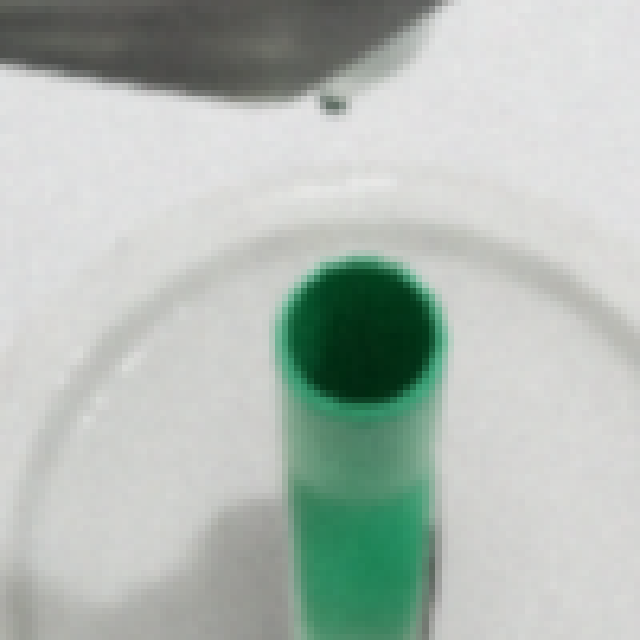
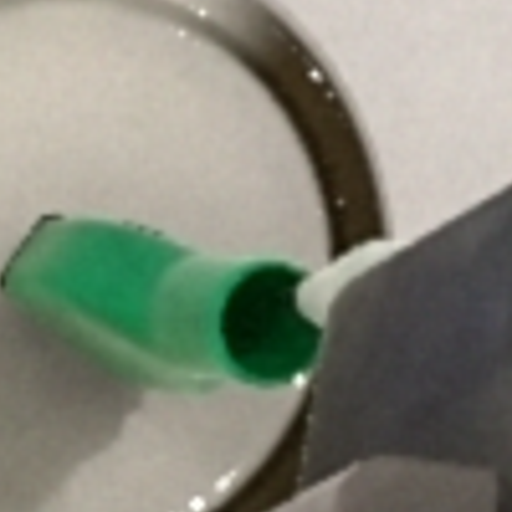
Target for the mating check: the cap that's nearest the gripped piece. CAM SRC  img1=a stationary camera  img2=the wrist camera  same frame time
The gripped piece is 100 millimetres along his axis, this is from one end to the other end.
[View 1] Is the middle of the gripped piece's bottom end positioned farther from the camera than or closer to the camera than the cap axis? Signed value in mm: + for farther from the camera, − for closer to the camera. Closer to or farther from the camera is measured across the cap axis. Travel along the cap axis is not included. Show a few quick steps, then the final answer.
View 1: leading end at [330, 112], cap at [360, 334]
View 2: leading end at [277, 297], cap at [272, 322]
Let g be the gap along the axis, d the offset away from view 1's camera, and s the offset to the right in view 1
s ≈ -1.6 mm
In view 1 it looks 12.2 mm out along the axis: 0.4 g + 0.91 d + 0.01 s = 12.2
In view 2 it looks 0.1 mm out along the axis: 0.4 g - 0.8 d + 0.46 s = 0.1
Solving: g = 15.4 mm, d = 6.7 mm
So: 6.7

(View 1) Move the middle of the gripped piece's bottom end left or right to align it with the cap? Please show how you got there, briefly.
Leading end at [330, 112], cap at [360, 334]
Gap along the axis ≈ 15.3 mm
Pushed straight in, it lands at [335, 234]
Its miss has a component of 24.9 px left
Scale that way ≈ 16.07 px/mm
Offset = 24.9 / 16.07 = 1.5 mm
So: Right

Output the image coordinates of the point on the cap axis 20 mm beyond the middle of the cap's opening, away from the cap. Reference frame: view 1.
[360, 179]

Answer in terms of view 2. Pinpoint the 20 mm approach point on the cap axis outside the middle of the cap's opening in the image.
[375, 335]

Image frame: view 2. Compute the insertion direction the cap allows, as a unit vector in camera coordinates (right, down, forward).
[-0.48, 0.07, 0.87]

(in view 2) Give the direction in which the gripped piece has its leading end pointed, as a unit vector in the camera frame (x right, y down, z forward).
[-0.61, 0.09, 0.79]

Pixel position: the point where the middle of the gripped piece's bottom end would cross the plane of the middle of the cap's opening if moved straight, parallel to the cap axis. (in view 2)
[203, 290]

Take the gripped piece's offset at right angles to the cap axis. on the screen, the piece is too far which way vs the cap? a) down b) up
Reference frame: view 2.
b

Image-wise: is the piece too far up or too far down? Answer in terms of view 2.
Too far up

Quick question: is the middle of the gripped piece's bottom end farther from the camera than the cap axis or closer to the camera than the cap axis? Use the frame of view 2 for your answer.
Closer

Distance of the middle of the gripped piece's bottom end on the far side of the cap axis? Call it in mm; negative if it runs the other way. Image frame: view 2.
-6.5
